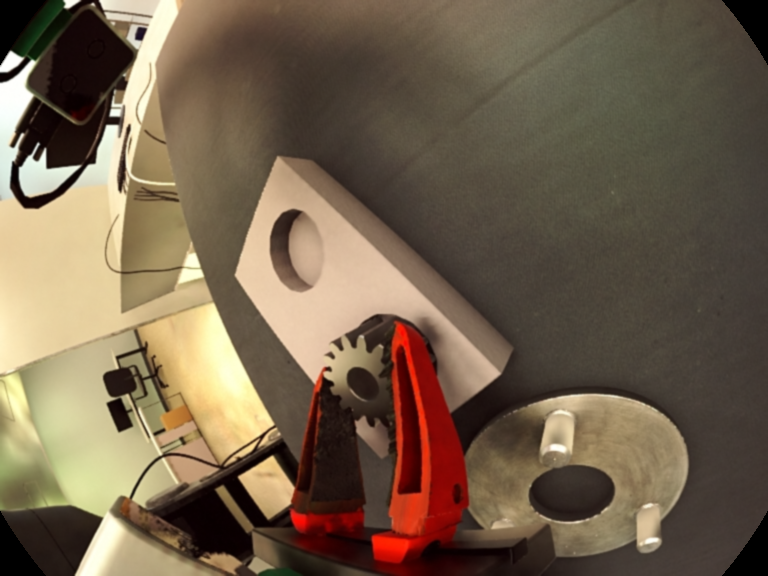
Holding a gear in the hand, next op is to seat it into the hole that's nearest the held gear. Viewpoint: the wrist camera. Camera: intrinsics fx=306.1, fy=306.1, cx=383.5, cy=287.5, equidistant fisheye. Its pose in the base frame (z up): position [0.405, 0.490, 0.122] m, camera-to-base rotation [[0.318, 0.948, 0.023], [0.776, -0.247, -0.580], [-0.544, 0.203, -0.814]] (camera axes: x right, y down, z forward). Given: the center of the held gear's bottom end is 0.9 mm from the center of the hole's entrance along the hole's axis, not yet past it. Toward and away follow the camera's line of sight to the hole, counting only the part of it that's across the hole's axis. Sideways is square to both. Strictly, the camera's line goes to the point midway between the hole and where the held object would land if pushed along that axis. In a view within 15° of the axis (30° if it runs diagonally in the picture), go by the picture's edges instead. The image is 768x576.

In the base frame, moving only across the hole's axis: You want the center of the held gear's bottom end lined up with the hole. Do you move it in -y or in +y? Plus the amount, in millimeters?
-y, 2 mm
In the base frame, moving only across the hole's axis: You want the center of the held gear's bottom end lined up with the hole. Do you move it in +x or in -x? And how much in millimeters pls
+x, 1 mm
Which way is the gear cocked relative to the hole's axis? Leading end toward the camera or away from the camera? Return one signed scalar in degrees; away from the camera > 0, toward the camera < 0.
1
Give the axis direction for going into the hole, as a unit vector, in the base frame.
[0.00, 0.00, -1.00]
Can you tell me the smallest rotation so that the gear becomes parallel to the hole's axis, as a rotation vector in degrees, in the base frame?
[1, -1, 0]
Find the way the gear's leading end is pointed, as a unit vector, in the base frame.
[-0.02, -0.02, -1.00]
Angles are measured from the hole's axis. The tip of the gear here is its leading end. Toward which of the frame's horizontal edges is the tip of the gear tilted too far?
Toward the top edge
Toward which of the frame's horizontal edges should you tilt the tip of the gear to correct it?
Toward the bottom edge
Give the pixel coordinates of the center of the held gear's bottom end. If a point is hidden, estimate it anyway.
(393,359)
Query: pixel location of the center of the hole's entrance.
(392,361)
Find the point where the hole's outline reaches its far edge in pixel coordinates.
(364,381)
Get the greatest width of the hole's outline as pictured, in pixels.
98 px
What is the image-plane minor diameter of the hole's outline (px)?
75 px
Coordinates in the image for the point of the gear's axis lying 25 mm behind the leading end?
(362,384)
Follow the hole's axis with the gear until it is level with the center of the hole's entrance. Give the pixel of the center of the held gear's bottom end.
(394,358)
